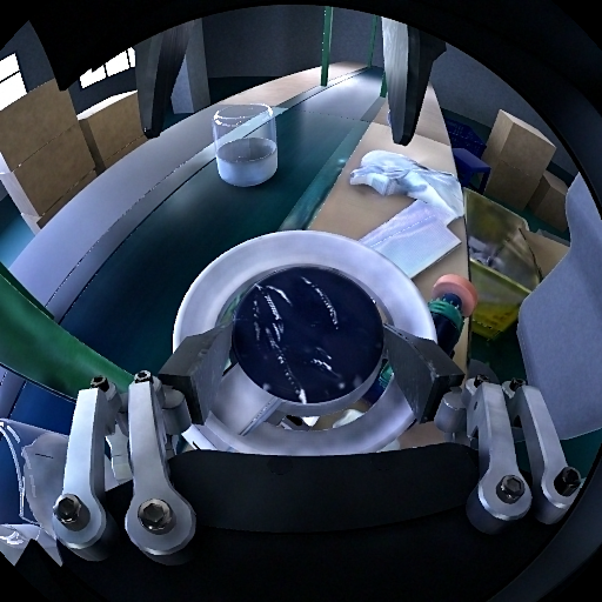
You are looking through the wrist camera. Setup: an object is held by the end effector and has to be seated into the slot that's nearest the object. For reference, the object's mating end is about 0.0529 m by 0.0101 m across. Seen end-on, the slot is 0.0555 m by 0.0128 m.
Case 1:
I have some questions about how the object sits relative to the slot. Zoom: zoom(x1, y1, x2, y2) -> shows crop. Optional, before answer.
zoom(240, 360, 360, 480)
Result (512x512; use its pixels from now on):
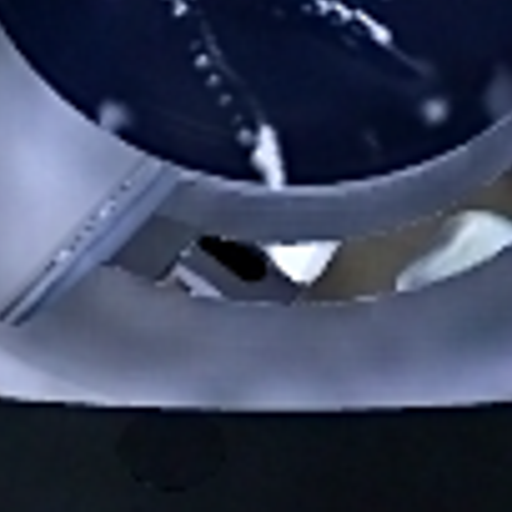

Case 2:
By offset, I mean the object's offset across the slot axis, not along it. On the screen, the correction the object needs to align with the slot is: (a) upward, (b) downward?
(a) upward

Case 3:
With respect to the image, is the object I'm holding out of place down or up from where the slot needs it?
down

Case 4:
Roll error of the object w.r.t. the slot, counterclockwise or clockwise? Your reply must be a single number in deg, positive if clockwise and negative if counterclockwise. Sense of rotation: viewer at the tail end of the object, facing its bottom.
2

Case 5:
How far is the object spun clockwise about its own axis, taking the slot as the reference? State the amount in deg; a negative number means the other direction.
2

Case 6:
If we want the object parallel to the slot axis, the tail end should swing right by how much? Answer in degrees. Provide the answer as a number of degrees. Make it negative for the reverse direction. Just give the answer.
-1

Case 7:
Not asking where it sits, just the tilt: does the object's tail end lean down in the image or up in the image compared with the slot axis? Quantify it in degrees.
1 degree up
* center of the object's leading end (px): (241, 214)
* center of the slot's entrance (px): (192, 213)
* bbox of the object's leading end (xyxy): [164, 145, 321, 283]
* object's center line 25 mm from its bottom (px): (244, 194)

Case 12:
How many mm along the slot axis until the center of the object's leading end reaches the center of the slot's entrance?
Unclear from nearly end-on: probably 3 to 37 mm. A side view would help.
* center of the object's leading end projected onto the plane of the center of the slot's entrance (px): (240, 227)
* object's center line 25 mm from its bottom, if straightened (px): (242, 196)
